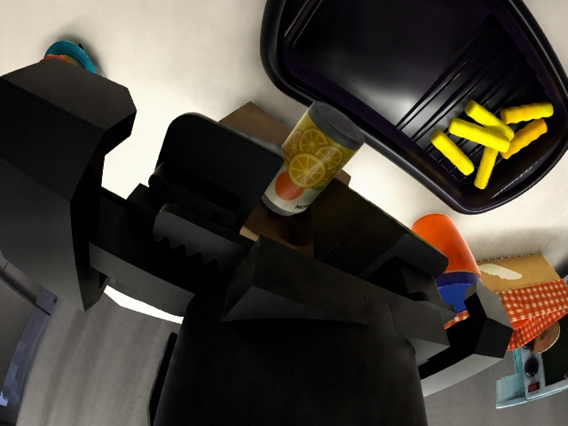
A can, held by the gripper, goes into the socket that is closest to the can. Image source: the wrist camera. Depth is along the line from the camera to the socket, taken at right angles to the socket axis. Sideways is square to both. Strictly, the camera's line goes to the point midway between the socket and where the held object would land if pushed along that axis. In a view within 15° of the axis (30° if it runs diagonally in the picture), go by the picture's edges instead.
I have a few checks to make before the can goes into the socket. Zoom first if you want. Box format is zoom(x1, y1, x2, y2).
zoom(180, 90, 360, 270)
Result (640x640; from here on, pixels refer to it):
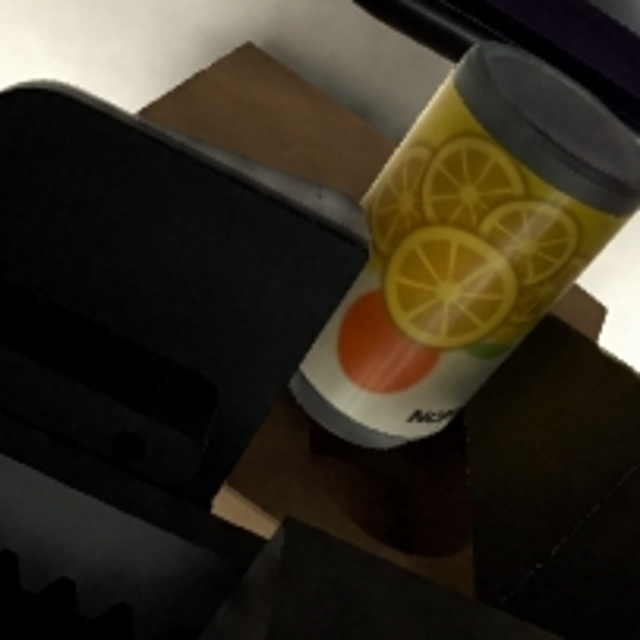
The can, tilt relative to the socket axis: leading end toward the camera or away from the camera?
Toward
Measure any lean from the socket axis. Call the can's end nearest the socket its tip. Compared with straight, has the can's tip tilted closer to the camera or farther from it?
Closer to the camera.
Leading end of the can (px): (352, 385)
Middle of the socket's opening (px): (406, 460)
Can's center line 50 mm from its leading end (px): (555, 128)
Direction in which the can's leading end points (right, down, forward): [-0.50, 0.59, 0.63]
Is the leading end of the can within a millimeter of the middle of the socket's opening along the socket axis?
No
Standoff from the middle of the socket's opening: 7.2 mm
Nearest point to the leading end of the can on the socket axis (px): (430, 435)
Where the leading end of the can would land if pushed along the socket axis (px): (330, 412)
